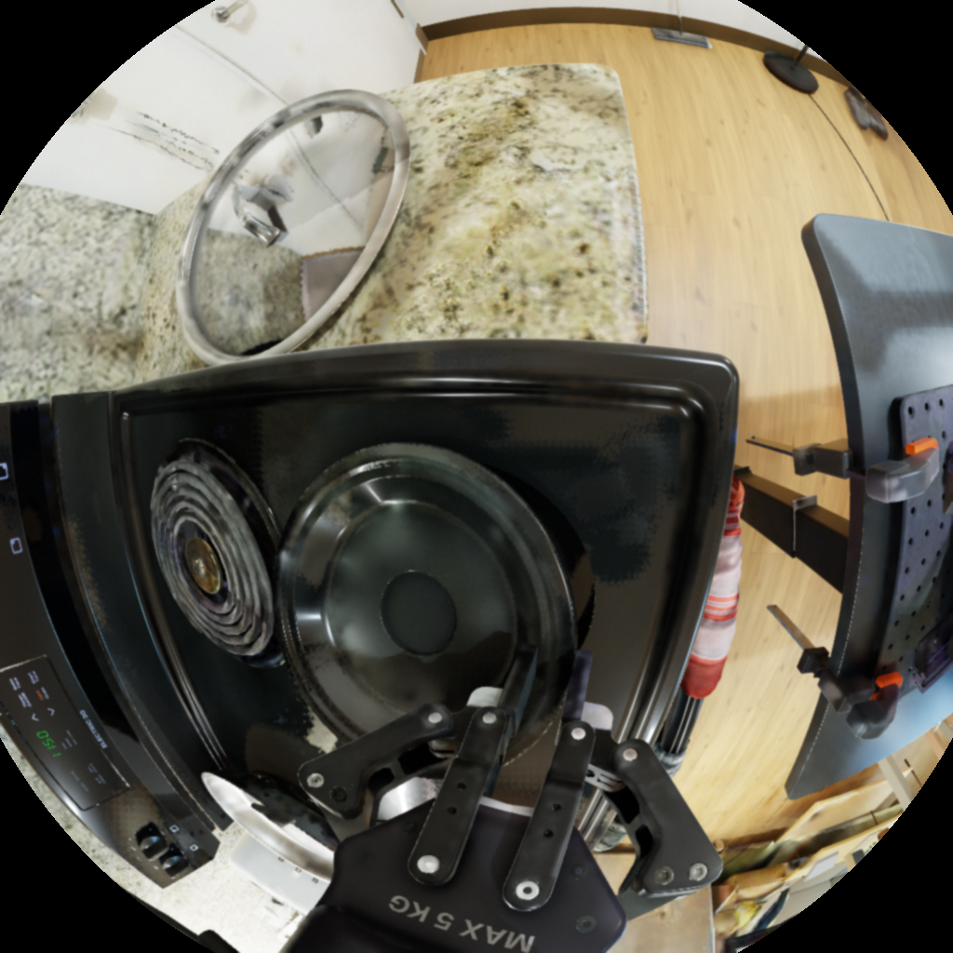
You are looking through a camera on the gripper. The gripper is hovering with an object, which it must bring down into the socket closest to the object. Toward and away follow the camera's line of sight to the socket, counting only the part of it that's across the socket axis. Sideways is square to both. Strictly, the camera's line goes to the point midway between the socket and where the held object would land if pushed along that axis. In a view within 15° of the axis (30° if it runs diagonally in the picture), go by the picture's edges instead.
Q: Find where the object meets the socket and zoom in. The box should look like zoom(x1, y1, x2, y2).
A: zoom(210, 360, 730, 880)
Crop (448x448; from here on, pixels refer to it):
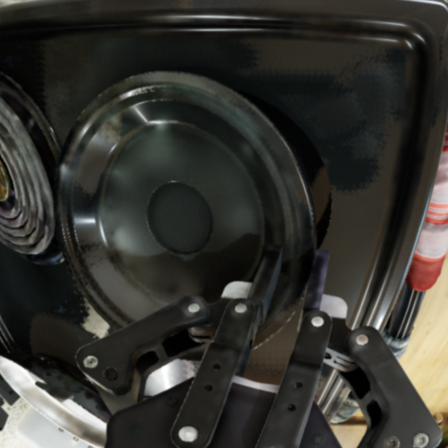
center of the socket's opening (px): (209, 203)
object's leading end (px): (181, 217)
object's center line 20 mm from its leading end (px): (166, 223)
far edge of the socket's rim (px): (159, 266)
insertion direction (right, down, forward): [0.26, -0.17, 0.95]
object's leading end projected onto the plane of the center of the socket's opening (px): (190, 206)

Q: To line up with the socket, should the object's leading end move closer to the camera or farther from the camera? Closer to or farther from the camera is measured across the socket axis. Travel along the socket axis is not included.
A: closer

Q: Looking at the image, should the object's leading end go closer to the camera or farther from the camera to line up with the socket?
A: closer

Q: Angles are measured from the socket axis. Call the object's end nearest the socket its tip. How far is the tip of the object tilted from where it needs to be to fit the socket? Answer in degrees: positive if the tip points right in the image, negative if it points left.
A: +14°

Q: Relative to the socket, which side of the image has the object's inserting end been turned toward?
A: Right

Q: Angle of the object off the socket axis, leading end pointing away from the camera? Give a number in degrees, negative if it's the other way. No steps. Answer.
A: +13
